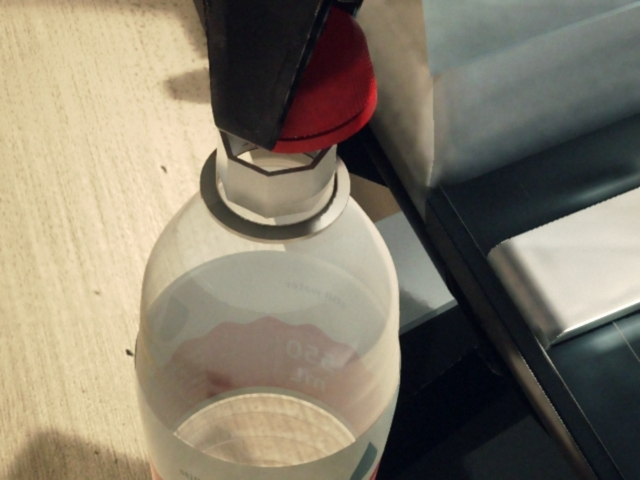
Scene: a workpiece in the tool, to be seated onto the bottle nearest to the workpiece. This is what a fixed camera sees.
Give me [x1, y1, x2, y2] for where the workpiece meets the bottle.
[120, 0, 470, 350]
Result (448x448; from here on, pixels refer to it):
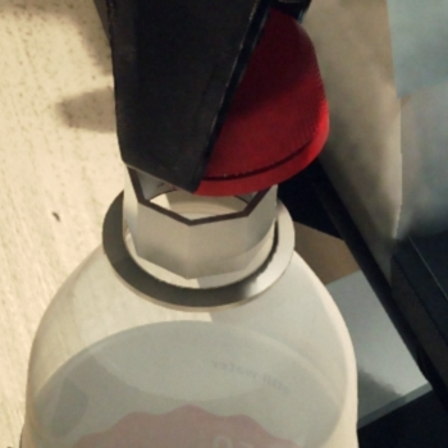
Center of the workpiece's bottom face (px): x=236, y=135
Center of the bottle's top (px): x=200, y=169
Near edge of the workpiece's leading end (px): x=232, y=196
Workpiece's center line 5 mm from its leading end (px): x=231, y=111
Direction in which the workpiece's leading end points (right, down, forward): [0.16, 0.72, 0.68]
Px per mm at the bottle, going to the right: 6.0
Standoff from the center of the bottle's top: 7.3 mm
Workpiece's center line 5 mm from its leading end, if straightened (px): x=237, y=113
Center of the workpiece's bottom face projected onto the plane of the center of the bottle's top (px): x=234, y=166
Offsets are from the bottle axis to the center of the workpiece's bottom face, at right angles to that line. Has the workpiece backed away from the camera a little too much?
Yes
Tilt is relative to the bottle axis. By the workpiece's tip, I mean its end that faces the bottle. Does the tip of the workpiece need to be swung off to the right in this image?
No.
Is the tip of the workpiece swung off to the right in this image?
Yes.
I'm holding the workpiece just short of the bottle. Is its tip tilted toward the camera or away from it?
Toward the camera.
